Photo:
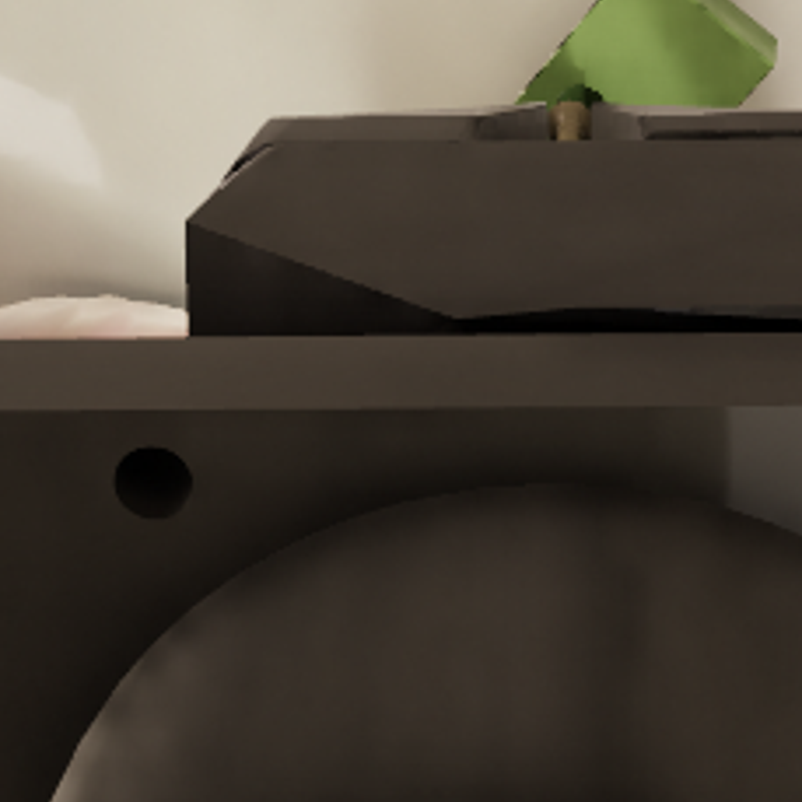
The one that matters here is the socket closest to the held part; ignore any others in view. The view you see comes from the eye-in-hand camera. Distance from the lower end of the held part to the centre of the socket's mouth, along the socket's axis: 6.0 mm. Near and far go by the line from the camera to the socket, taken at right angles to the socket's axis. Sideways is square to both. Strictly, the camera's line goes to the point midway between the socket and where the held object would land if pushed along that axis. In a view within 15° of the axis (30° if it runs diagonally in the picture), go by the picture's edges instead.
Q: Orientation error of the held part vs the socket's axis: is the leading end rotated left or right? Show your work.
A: Leading end at (569, 123)
10 mm back along its center line: (569, 154)
If it were straight, that would be at (554, 148)
The difference has a component of 16.2 px right
At about 6.97 px/mm, that's 16.2 / 6.97 = 2.3 mm
Its tail end leans asin(2.3 / 10) = 13° that way, so its leading end points left
Answer: left
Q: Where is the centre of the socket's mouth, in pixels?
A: (581, 110)
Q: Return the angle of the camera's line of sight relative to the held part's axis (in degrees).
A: 26°
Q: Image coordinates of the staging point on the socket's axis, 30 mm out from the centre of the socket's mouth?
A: (533, 193)
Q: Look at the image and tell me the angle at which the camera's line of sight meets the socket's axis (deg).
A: 24°
